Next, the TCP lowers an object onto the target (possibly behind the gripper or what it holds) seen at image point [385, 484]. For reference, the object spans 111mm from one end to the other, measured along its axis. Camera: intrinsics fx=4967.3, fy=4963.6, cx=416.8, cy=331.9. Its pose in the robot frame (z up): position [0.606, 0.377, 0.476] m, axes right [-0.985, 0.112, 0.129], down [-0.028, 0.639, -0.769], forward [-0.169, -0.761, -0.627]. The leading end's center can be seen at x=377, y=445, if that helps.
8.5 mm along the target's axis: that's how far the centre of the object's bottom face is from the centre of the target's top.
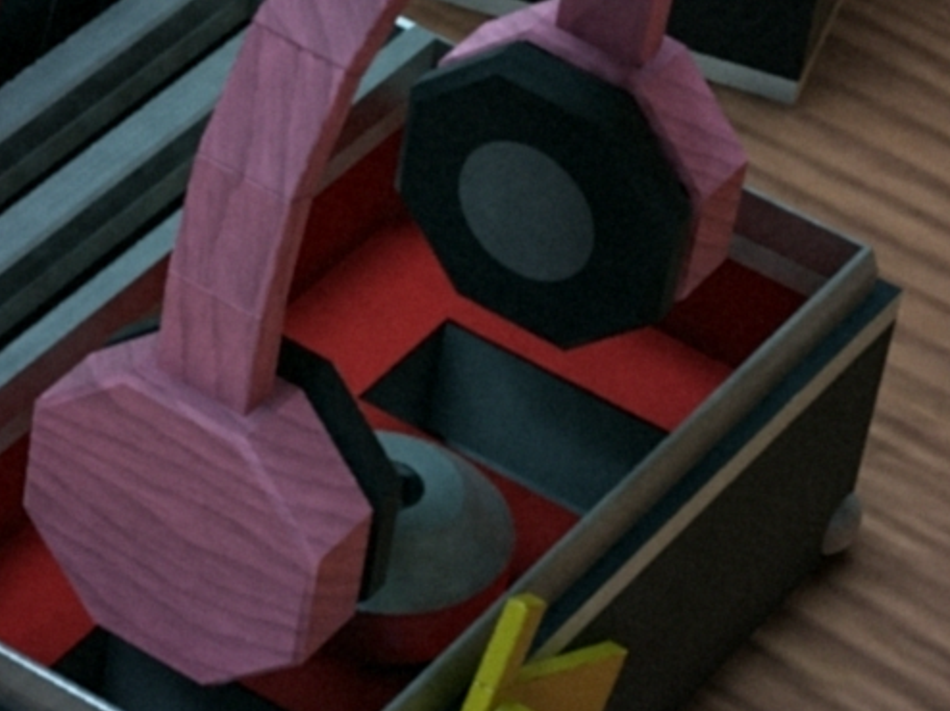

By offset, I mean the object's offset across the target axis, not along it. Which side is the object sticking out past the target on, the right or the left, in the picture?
left
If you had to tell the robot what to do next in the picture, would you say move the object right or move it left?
I'd say move it right.
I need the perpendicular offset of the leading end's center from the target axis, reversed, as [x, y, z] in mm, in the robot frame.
[-2.4, -1.6, 0.0]
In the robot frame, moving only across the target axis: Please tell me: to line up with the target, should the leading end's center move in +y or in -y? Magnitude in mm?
-y, 1.6 mm
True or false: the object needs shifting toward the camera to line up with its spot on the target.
False
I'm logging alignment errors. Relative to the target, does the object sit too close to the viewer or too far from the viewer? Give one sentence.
It sits too close to the viewer.
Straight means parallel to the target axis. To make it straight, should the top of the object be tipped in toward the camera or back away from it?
It should be tipped 2 degrees back away from the camera.
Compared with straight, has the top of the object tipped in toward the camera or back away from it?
It has tipped 2 degrees in toward the camera.
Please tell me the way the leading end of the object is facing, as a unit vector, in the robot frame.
[0.00, -0.04, -1.00]
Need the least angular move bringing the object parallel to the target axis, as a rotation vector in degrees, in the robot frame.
[2, 0, 0]
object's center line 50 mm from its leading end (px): x=426, y=165
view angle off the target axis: 49°
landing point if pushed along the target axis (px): x=370, y=492
